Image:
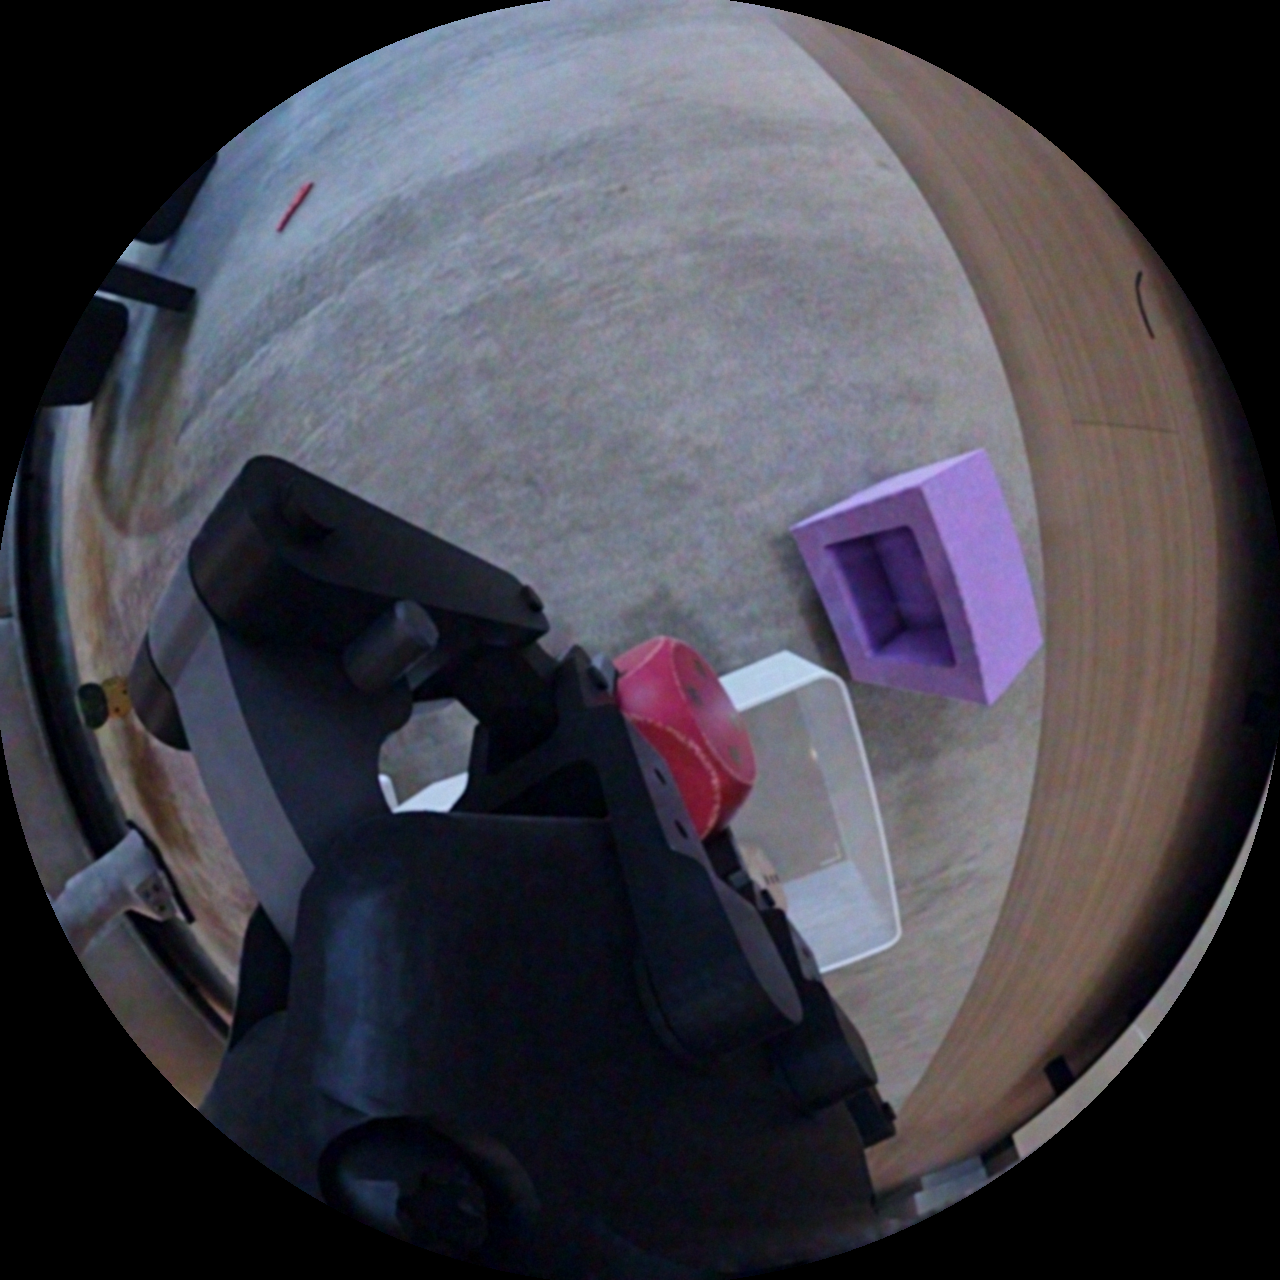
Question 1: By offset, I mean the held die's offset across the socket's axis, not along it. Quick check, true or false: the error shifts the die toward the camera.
True
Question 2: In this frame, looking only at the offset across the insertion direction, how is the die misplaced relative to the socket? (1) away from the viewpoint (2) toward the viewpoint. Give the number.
2
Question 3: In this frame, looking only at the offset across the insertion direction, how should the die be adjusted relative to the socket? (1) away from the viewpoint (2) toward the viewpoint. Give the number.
1
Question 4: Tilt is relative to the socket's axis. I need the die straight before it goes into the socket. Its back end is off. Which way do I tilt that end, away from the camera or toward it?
Toward the camera.
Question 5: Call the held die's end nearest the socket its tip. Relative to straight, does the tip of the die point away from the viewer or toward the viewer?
toward
